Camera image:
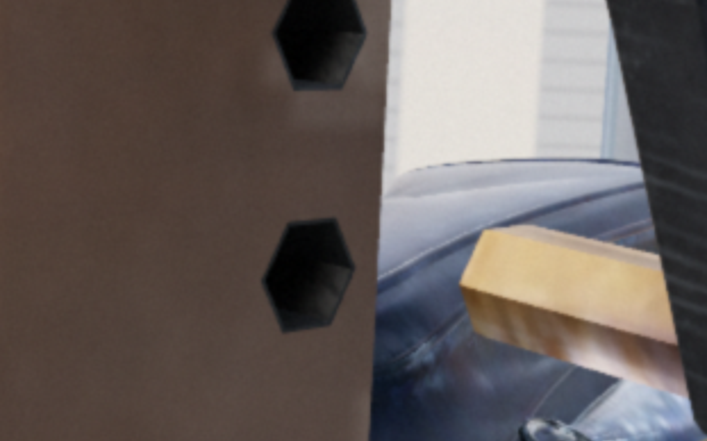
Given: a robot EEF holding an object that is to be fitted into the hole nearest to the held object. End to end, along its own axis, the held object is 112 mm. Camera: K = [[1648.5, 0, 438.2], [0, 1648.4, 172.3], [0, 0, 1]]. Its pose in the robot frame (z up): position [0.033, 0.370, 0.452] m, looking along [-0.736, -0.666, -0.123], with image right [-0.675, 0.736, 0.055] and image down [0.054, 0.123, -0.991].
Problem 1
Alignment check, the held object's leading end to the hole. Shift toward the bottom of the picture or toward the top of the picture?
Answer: down
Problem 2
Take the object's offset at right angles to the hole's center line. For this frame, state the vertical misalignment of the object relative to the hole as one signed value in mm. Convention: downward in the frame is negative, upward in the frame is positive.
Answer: +3.8 mm
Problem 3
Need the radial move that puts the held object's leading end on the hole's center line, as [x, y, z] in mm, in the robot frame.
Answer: [-0.4, 0.0, -4.0]
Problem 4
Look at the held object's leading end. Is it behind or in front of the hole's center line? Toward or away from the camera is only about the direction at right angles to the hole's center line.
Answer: in front
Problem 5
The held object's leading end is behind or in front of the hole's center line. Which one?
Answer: in front
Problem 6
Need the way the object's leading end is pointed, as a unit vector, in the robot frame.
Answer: [0.00, -1.00, 0.03]
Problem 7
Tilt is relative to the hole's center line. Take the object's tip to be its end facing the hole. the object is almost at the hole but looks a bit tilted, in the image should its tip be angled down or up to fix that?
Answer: its tip should be angled down.
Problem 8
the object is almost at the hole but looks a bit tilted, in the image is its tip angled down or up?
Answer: its tip is angled up.
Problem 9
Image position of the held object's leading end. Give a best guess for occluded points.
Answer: [491, 276]
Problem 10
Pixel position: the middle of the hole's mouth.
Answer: [309, 274]
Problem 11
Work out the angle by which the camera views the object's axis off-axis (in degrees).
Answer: 51°
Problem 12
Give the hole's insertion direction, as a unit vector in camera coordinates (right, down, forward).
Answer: [-0.74, -0.12, 0.67]
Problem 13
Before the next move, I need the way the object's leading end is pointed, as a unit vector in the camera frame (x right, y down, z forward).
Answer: [-0.73, -0.16, 0.66]
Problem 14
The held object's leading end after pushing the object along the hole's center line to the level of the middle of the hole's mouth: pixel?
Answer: [308, 236]
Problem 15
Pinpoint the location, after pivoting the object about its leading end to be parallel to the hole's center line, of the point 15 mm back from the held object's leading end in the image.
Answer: [625, 305]
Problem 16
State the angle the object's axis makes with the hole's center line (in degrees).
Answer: 2°
